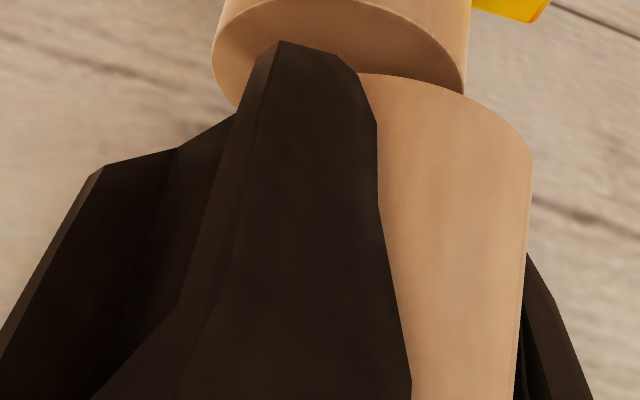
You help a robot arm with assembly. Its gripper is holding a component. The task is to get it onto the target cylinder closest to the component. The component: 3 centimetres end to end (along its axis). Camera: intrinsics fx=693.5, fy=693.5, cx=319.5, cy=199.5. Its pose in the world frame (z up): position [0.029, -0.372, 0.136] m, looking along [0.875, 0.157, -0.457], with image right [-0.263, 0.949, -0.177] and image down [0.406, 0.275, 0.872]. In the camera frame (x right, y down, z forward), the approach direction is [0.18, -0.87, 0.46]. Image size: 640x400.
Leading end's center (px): (388, 156)
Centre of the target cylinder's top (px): (334, 89)
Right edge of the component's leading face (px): (527, 186)
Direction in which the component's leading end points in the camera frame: [0.22, -0.88, 0.41]
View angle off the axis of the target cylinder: 54 deg
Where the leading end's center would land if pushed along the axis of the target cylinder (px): (399, 88)
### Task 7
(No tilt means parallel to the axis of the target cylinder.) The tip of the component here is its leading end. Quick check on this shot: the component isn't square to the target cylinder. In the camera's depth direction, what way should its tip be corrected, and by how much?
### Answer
Away from the camera, 3°
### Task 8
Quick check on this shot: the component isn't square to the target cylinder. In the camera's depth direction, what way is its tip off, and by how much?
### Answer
Toward the camera, 3°
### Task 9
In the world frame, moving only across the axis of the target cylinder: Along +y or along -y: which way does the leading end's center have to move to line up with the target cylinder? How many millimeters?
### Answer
-y, 6.4 mm
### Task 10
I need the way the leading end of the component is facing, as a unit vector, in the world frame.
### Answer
[-0.05, 0.03, -1.00]
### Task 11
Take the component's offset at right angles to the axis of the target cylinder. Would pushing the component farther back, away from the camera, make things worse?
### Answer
No
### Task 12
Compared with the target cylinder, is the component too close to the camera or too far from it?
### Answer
Too close
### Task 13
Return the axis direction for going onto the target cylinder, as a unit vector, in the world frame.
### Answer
[0.00, 0.00, -1.00]
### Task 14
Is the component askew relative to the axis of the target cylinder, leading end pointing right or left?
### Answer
Right
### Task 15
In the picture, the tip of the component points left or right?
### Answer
right
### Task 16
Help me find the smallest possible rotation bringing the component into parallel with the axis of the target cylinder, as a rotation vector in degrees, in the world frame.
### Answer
[-2, -3, 0]
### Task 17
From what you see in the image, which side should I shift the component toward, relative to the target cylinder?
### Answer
The left
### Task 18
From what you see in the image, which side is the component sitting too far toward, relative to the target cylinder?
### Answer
The right
